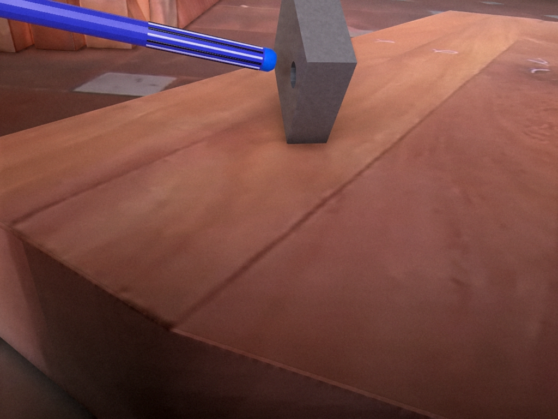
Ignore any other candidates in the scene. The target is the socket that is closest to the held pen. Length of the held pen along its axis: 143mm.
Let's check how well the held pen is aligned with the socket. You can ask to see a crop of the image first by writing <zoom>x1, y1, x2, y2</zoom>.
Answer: <zoom>190, 0, 360, 170</zoom>
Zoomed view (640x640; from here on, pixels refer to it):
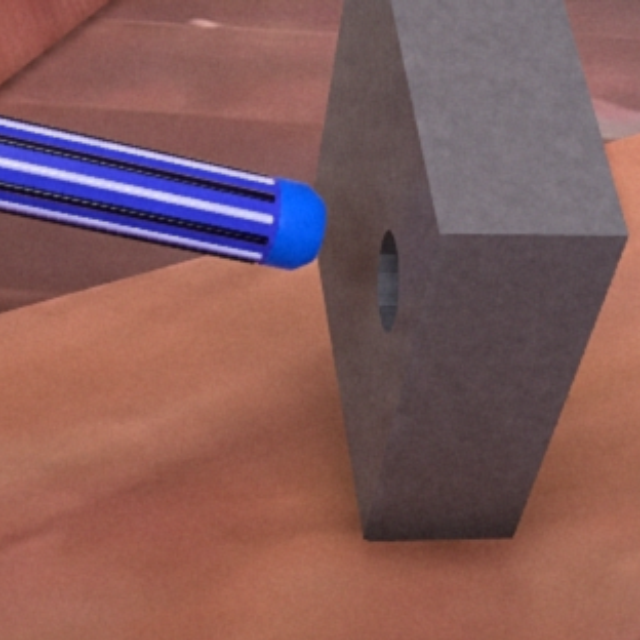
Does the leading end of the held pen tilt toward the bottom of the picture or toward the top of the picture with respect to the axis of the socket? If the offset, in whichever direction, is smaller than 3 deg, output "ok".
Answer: down
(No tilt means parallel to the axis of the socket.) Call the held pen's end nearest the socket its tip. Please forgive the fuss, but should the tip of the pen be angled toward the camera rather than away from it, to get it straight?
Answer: Yes
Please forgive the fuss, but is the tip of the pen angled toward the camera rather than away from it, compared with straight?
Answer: No
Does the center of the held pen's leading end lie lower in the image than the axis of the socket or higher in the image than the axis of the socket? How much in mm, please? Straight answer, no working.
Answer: higher, 3.9 mm
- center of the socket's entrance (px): (388, 282)
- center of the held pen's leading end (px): (315, 231)
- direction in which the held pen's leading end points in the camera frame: [0.94, 0.09, 0.34]
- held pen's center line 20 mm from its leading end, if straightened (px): (63, 228)
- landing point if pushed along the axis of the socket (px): (392, 231)
